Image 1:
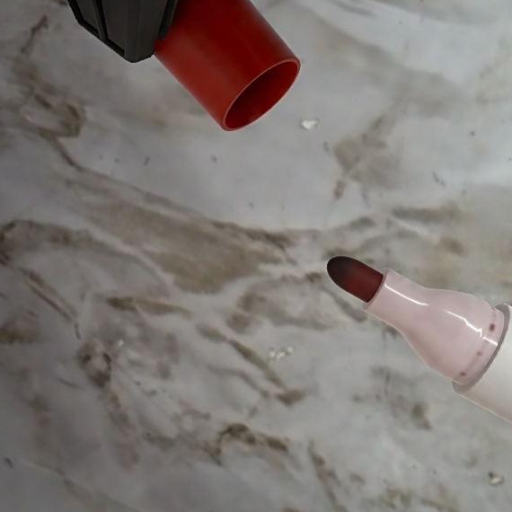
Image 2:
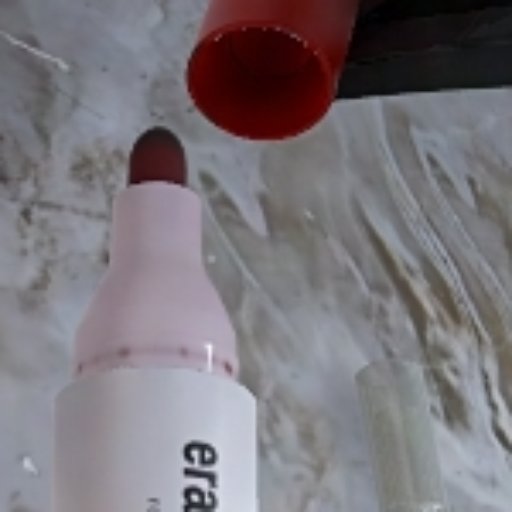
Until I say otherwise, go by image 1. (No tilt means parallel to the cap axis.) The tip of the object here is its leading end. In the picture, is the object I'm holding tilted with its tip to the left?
Yes

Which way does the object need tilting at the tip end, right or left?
Right

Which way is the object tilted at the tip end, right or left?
Left

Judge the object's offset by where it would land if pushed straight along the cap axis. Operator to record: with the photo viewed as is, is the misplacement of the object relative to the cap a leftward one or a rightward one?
Leftward

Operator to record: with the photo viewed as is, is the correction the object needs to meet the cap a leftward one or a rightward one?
Rightward

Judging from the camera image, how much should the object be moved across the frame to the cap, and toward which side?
8.7 mm toward the right

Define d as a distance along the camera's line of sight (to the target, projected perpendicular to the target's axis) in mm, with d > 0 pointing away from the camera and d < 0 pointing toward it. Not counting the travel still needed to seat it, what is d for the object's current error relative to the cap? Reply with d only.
-4.7

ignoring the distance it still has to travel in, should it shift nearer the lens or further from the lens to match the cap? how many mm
further from the lens, 4.7 mm

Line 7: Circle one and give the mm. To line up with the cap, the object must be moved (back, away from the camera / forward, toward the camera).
Back, away from the camera, 4.7 mm

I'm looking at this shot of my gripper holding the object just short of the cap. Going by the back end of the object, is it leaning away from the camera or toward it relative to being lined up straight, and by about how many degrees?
Away from the camera, 18°
